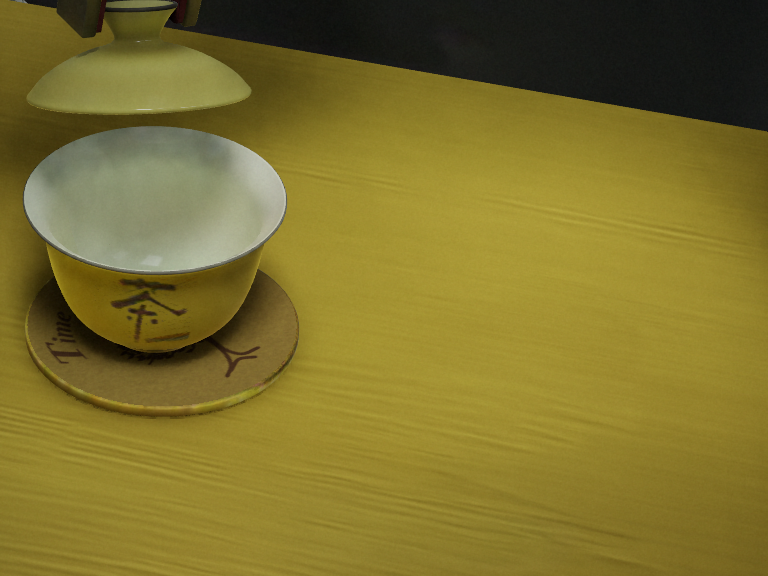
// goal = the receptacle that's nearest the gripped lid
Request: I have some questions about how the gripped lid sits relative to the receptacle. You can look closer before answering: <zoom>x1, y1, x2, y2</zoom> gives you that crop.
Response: <zoom>0, 0, 460, 460</zoom>
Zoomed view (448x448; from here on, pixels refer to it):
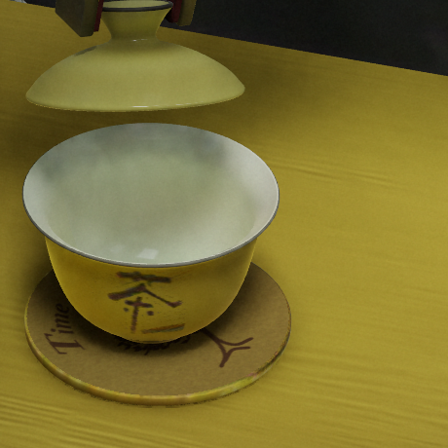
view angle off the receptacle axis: 56 degrees

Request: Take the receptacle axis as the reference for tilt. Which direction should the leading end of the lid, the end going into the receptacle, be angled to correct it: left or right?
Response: left
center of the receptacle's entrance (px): [151, 191]
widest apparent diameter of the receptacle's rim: 246 px
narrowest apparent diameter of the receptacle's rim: 136 px
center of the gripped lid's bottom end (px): [136, 94]

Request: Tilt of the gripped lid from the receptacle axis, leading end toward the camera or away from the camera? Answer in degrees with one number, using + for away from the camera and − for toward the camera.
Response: -23

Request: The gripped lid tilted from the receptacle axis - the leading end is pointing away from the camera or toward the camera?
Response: toward

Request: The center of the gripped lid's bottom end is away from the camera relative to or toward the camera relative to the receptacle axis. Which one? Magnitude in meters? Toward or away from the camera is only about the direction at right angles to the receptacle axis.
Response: away, 0.0031 m
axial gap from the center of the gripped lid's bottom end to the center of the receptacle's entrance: 0.0377 m
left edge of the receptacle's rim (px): [27, 190]
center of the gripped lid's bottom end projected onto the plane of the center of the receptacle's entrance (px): [135, 186]
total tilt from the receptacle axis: 23 degrees
